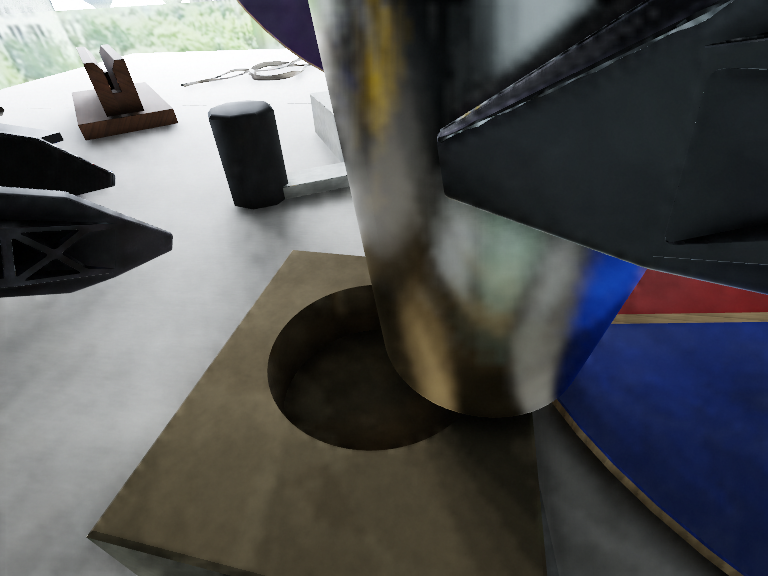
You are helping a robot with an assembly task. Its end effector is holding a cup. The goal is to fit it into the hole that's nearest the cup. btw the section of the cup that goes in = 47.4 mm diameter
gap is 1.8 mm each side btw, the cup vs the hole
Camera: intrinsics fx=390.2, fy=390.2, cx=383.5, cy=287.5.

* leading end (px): (477, 334)
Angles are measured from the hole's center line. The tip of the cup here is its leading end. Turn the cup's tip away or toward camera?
toward
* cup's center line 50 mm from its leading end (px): (511, 116)
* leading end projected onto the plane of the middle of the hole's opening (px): (476, 342)
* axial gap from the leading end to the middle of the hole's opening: 2.9 mm
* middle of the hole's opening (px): (375, 350)
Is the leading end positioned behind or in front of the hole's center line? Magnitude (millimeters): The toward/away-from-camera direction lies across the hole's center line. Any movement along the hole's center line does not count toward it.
behind, 4.3 mm
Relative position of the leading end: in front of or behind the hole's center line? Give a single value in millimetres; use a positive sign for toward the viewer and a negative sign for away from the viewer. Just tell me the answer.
-4.3
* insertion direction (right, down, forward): [0.04, 0.78, 0.62]
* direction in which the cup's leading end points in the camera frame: [0.06, 0.74, 0.67]
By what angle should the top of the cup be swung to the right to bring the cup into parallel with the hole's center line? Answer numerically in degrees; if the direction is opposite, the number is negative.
1
